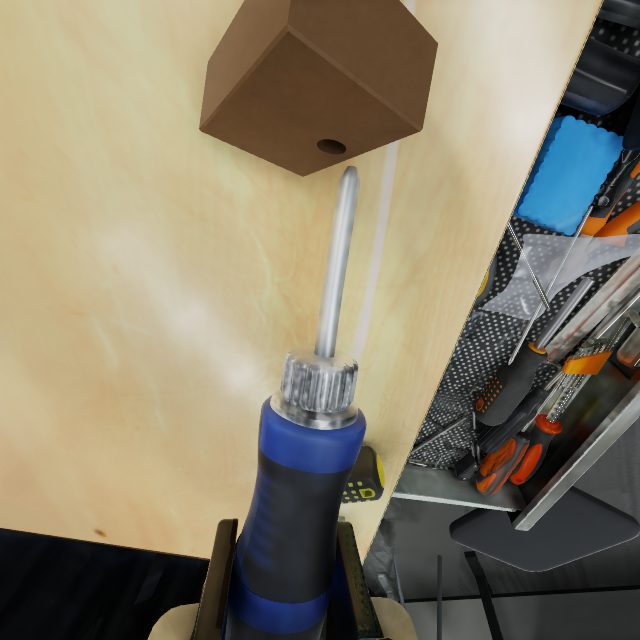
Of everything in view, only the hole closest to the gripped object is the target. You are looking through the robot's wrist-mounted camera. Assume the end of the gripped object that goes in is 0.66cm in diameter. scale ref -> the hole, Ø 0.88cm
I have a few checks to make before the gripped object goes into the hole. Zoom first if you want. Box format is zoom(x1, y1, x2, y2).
zoom(280, 130, 440, 290)
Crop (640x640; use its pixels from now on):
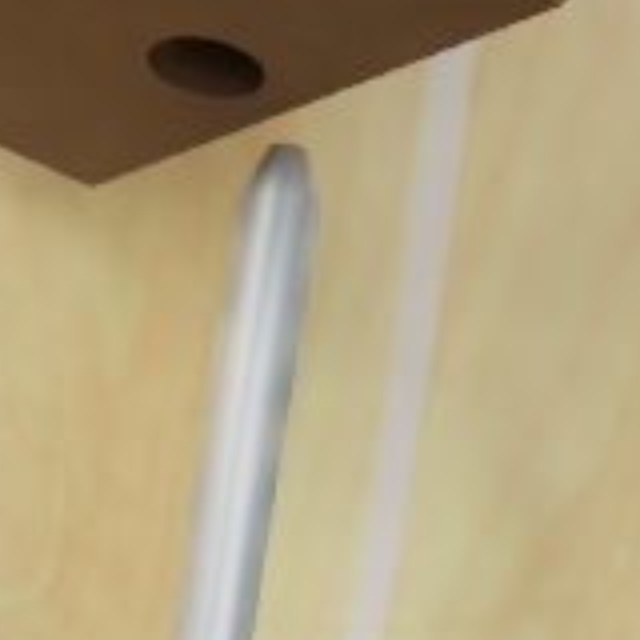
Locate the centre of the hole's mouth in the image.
(206, 68)
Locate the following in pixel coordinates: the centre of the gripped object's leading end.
(289, 150)
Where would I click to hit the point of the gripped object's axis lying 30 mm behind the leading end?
(216, 557)
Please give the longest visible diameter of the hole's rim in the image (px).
120 px
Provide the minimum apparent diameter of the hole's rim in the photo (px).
57 px
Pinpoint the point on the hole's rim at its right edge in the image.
(265, 79)
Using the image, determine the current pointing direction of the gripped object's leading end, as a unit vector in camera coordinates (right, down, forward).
[0.17, -0.98, -0.14]
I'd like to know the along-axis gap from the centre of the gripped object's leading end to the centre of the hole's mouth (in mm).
5 mm
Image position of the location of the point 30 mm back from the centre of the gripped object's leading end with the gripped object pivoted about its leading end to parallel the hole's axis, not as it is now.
(220, 556)
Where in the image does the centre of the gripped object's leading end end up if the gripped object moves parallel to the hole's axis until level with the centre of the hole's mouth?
(300, 84)
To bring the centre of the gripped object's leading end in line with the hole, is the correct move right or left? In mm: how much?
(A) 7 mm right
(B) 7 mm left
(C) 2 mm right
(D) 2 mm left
B
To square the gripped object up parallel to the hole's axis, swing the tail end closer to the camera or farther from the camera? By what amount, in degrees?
closer, 4°
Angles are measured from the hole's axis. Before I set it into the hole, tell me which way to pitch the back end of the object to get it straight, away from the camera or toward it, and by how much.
Toward the camera by 4°
